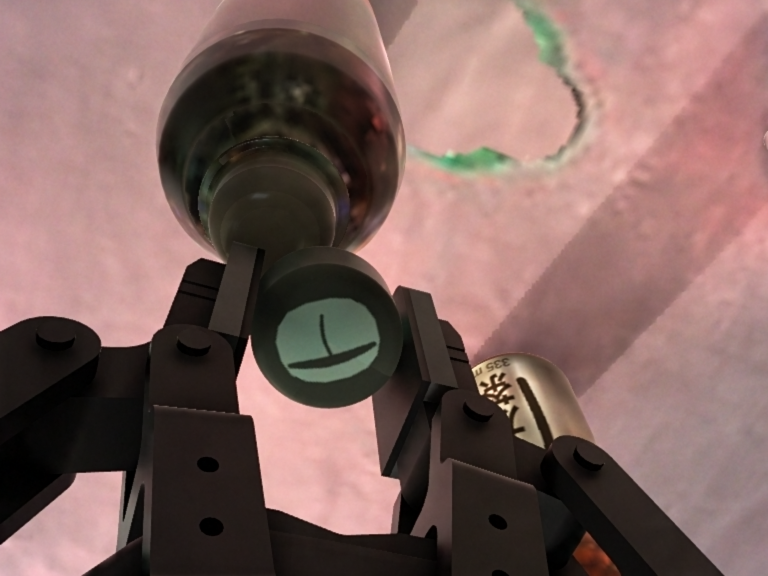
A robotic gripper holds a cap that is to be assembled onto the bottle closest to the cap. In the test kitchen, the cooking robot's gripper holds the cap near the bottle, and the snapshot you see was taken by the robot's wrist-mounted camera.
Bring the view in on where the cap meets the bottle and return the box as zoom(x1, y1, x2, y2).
zoom(190, 100, 500, 410)
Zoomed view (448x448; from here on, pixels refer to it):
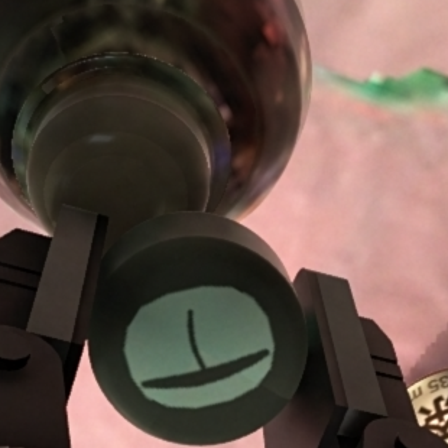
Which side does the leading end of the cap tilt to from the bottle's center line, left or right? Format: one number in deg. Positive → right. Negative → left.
-3
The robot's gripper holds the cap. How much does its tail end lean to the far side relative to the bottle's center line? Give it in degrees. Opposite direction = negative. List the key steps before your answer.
If it were straight, the cap would be seen about 30° from end-on
It's seen about 20° from end-on
Its tail end leans 30 - 20 = 10° to the near side, so its leading end points to the far side
Final answer: -10
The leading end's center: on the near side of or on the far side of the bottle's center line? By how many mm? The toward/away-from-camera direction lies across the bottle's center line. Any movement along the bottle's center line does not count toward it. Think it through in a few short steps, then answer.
Leading end at (192,308), bottle at (115,199)
Gap along the axis ≈ 6.1 mm
Pushed straight on, it lands at (193,287)
Its miss has a component of 78.3 px to the far side
Scale that way ≈ 6.23 px/mm
Offset = 78.3 / 6.23 = 12.6 mm
Final answer: Far side, 12.6 mm
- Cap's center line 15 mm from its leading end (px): (198,348)
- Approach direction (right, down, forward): [-0.05, -0.48, 0.88]
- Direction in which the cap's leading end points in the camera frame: [-0.13, -0.31, 0.94]
